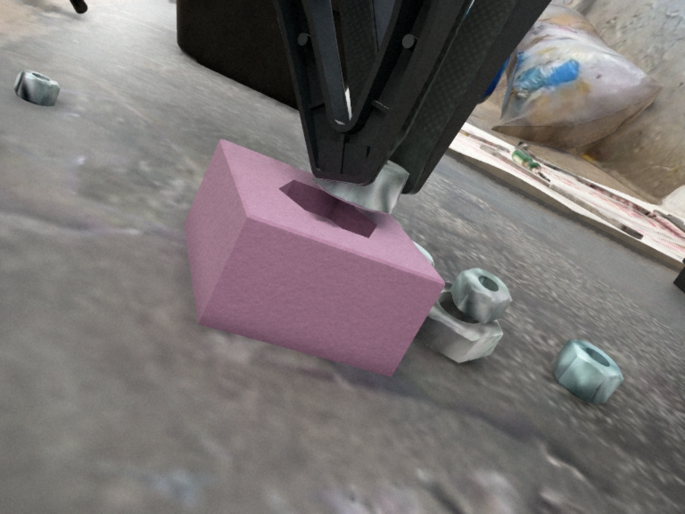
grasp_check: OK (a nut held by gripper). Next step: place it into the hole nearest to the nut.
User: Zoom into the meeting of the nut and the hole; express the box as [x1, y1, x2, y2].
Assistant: [250, 70, 490, 310]
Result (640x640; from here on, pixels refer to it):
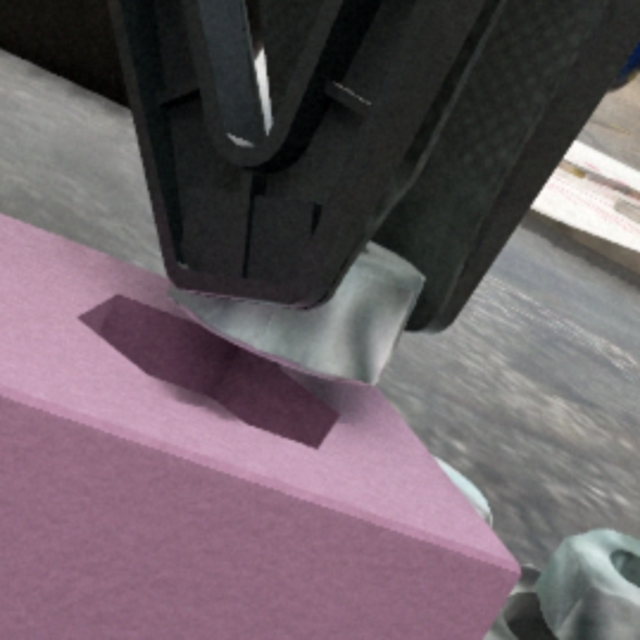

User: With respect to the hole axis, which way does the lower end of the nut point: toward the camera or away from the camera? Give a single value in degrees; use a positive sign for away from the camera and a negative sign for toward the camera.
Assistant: -3

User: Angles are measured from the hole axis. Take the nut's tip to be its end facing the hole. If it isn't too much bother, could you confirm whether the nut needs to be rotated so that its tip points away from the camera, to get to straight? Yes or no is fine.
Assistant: Yes

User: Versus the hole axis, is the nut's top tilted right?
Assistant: no

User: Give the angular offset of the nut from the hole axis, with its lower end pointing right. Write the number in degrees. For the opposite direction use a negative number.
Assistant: 5

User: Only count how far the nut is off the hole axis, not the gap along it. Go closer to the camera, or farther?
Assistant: Closer.

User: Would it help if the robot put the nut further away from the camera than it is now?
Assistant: No

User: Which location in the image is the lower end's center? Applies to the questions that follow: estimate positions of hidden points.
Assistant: [276, 340]

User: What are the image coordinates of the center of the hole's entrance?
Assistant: [213, 368]

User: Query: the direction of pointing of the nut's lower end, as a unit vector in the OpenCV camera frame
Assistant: [-0.37, 0.89, 0.27]

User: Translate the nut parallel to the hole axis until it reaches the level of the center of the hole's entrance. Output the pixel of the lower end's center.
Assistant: [262, 367]
